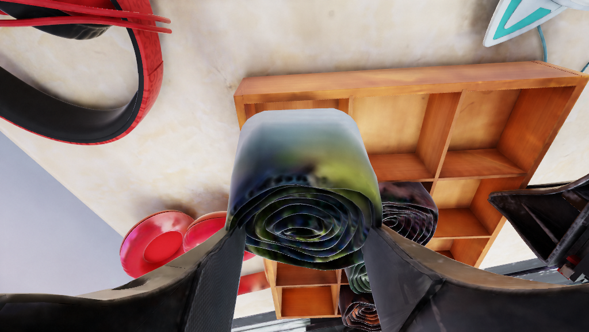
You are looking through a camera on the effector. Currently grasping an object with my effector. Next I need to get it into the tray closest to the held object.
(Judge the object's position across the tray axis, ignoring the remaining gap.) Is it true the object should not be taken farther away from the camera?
No

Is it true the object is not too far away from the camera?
Yes

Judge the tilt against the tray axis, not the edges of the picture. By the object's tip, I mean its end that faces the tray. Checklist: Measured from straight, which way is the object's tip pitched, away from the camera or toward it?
The tip is pitched 9° toward the camera.

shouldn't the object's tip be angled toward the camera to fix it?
no
